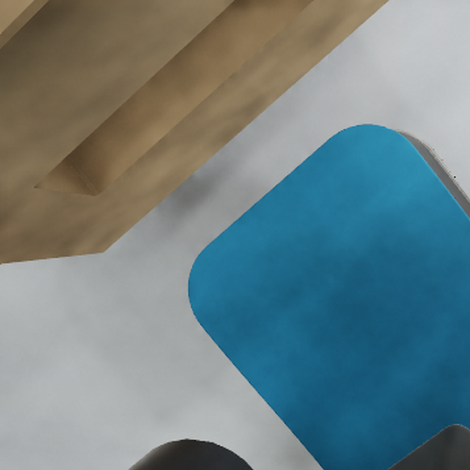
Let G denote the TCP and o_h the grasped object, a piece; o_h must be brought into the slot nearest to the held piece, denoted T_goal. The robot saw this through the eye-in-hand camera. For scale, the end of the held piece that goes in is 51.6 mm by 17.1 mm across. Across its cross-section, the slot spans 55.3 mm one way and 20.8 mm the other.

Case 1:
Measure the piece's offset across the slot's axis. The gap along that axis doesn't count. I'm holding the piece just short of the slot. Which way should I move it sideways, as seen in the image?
Left.

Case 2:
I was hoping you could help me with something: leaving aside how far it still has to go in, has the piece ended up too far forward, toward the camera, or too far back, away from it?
back
